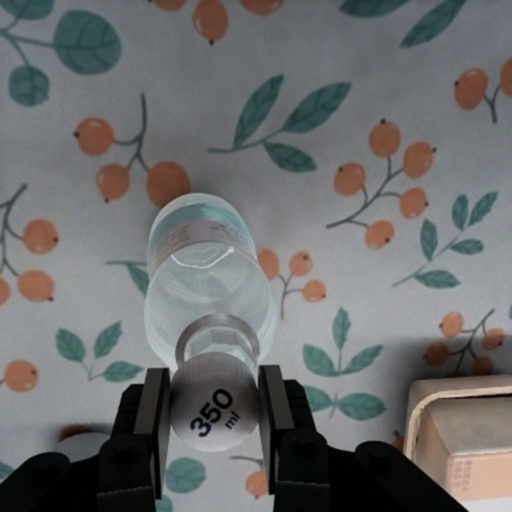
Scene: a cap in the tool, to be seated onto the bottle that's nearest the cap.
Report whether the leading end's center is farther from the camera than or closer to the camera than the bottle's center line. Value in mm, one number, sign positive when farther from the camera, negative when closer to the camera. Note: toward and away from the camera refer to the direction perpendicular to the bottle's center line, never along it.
0.3

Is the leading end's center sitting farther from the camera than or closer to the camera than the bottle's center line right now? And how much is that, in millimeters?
0.3 mm farther

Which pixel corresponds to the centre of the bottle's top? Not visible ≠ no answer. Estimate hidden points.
x=221, y=372

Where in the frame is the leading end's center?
x=212, y=390

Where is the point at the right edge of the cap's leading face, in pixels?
x=255, y=383

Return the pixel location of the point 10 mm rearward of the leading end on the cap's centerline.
x=214, y=406

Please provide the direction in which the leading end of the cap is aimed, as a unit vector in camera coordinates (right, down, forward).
[-0.14, -0.29, 0.95]

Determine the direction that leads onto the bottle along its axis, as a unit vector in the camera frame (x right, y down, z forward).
[-0.14, -0.33, 0.93]

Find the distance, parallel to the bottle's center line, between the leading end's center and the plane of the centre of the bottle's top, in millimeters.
10.2 mm

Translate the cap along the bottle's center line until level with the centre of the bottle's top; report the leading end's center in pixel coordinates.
x=210, y=375

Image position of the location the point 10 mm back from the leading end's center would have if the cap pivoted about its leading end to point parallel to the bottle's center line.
x=214, y=407
